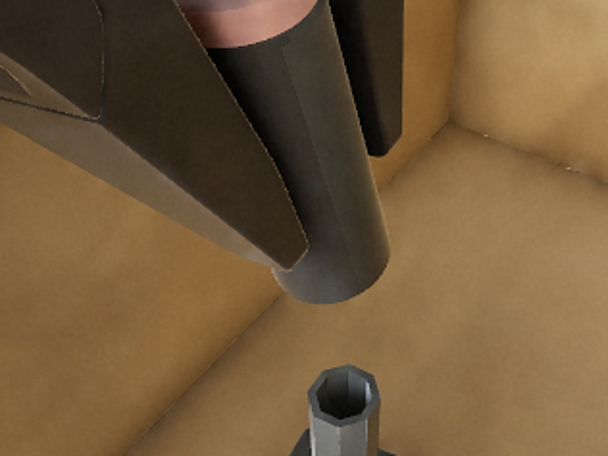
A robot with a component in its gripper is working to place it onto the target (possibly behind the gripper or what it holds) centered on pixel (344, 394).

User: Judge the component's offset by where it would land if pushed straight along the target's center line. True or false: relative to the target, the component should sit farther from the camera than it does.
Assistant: False

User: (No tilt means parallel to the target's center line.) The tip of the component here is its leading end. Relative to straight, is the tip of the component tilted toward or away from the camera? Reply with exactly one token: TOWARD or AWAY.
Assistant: AWAY

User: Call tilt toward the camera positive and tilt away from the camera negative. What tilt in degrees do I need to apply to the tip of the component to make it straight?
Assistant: +6°

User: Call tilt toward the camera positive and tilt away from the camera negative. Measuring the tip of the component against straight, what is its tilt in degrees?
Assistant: -6°

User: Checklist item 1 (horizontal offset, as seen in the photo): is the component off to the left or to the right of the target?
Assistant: Left

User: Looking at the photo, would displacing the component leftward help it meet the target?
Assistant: No

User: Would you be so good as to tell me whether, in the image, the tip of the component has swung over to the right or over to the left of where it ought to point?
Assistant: It has swung 11° over to the right.

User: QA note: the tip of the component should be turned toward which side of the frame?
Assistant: Left
